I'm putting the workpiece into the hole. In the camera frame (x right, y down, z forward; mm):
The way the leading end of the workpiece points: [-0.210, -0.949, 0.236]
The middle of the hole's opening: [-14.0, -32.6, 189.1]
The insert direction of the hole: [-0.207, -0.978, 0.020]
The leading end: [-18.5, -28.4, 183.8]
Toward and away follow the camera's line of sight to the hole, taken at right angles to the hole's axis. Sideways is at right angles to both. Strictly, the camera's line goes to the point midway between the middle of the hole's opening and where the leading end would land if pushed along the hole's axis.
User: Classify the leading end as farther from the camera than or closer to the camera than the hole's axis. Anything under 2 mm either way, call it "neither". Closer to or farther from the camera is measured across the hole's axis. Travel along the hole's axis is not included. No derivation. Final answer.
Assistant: closer

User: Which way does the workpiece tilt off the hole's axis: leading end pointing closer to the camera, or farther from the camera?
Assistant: farther

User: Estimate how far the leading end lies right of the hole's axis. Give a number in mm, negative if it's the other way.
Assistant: -5.6
